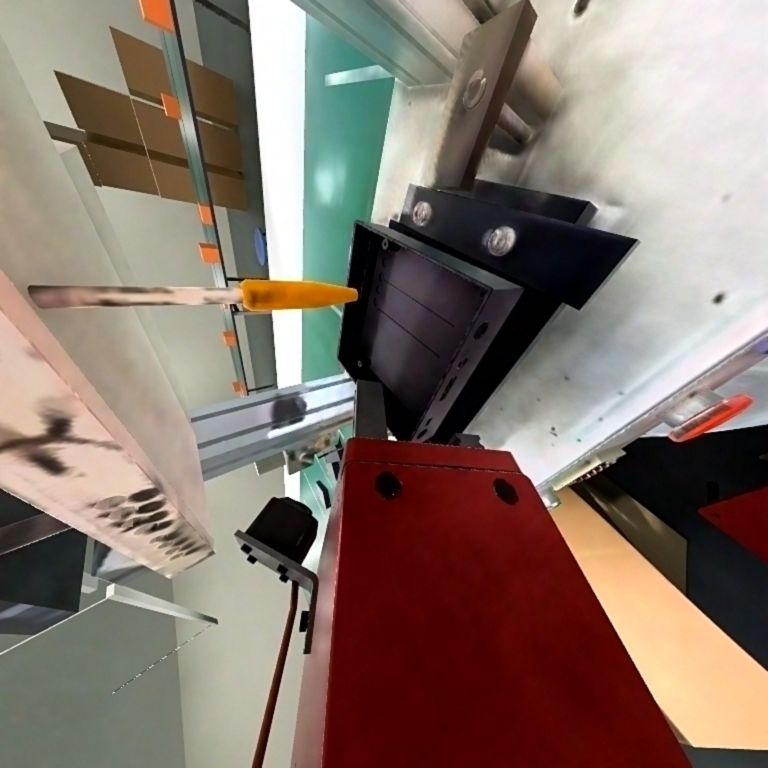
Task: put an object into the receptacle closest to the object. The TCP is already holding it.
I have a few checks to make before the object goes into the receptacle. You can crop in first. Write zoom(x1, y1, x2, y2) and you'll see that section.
zoom(280, 100, 680, 500)
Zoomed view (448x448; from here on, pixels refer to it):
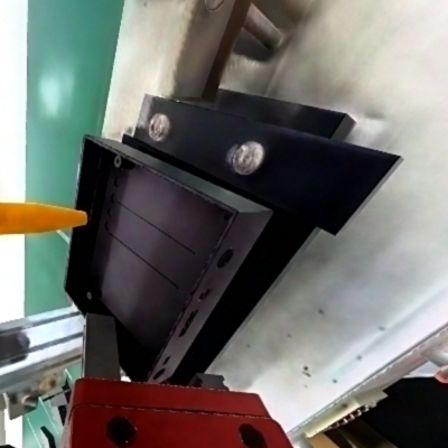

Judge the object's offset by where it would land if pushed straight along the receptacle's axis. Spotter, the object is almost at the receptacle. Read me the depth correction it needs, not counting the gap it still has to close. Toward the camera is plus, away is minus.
-6.6 mm

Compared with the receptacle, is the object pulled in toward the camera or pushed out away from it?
Pulled in

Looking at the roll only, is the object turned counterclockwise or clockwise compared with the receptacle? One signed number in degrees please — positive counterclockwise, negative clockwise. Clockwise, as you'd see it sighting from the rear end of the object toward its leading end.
+0.3
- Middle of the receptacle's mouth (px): [163, 257]
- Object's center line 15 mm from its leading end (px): [126, 265]
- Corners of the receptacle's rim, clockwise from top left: [139, 145], [286, 210], [186, 362], [105, 280]
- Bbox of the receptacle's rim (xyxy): [105, 145, 286, 362]
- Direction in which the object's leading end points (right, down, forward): [0.78, -0.24, 0.58]
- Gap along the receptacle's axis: 25.8 mm
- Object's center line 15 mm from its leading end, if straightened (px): [126, 264]
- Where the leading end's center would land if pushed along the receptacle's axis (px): [171, 258]
